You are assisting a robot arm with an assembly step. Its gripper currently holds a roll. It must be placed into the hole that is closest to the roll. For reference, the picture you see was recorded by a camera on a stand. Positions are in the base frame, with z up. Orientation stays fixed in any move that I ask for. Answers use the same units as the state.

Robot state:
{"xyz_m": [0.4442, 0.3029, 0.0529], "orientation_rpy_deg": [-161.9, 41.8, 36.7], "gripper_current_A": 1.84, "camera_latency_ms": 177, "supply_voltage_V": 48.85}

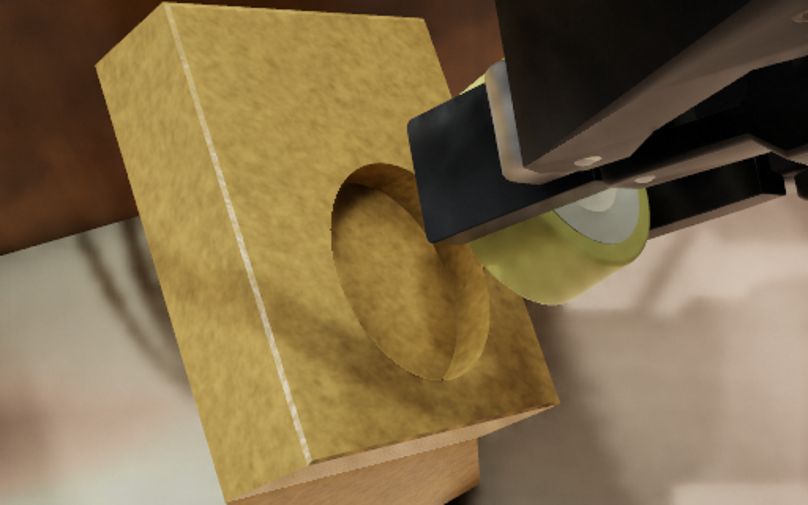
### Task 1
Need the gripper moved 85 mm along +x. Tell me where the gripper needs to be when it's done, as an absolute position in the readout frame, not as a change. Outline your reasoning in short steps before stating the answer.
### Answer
Now at [0.4442, 0.3029, 0.0529]
Move by [0.0850, 0.0000, 0.0000]
x: 0.4442 + 0.0850 = 0.5292
y: 0.3029 + 0.0000 = 0.3029
z: 0.0529 + 0.0000 = 0.0529
Final answer: [0.5292, 0.3029, 0.0529]
